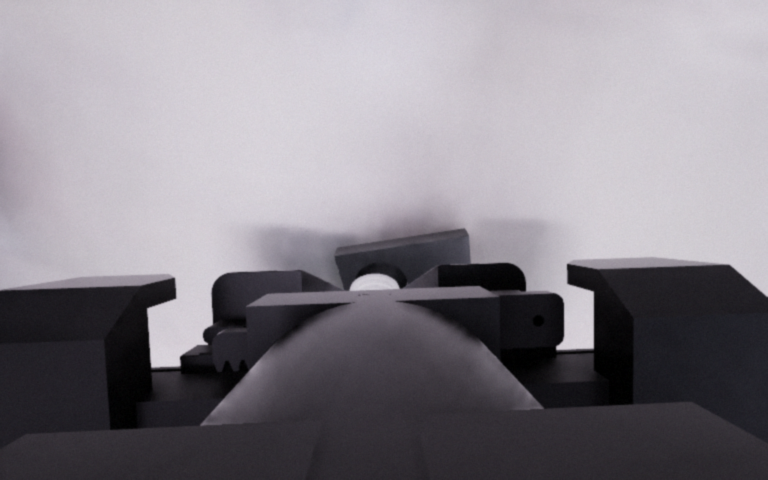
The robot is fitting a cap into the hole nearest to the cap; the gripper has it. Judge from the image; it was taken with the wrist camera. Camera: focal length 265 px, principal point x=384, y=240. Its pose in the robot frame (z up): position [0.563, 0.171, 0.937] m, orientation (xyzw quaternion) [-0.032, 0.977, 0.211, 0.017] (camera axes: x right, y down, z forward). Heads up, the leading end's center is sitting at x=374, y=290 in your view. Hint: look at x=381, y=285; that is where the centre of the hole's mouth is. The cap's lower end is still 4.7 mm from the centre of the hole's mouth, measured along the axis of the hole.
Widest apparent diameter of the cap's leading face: 50 px
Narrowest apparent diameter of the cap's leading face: 33 px
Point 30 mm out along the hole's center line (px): x=377, y=319
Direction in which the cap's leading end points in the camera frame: [-0.04, -0.63, 0.77]
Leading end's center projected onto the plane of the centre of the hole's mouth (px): x=375, y=285
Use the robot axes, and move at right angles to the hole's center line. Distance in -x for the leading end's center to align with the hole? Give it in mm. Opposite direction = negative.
4
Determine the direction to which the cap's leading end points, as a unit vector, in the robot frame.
[0.10, -0.25, -0.96]
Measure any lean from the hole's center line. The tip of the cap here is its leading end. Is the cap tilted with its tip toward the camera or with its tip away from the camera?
It's tilted 14.3° with its tip toward the camera.
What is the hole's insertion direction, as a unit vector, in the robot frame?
[0.00, 0.00, -1.00]
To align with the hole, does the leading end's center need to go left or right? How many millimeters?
Right, 4 mm
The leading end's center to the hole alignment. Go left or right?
Right
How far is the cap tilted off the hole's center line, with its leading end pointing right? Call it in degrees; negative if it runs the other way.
-6.3
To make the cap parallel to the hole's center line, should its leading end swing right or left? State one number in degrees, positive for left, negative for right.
-6.3
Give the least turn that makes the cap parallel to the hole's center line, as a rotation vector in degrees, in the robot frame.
[15, 6, 0]
